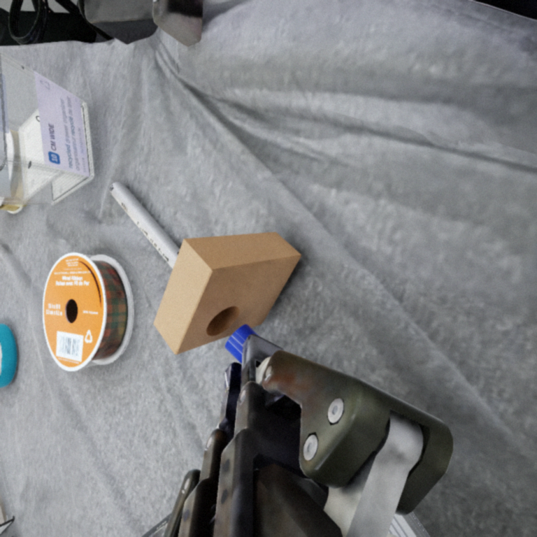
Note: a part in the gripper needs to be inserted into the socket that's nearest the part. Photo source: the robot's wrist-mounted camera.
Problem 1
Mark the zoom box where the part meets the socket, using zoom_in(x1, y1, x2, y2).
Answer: zoom_in(180, 300, 280, 400)
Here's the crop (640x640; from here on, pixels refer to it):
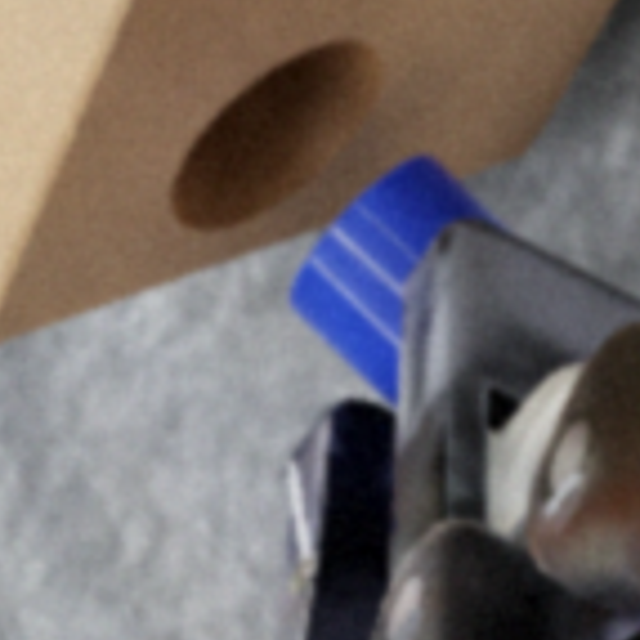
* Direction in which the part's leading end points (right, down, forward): [-0.73, -0.61, 0.30]
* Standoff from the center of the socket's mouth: 8 mm
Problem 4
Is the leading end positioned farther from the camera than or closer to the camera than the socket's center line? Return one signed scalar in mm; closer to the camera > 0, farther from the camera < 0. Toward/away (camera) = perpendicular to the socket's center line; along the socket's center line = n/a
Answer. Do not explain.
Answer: -7
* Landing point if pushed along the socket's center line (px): (306, 164)
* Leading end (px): (361, 230)
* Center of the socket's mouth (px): (280, 136)
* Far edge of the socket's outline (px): (314, 177)
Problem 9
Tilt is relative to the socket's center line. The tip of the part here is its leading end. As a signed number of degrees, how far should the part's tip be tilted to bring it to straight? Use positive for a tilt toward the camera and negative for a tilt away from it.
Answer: -8°
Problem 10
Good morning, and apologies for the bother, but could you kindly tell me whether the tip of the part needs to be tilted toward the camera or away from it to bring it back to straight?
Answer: Away
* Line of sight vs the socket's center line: 64 degrees
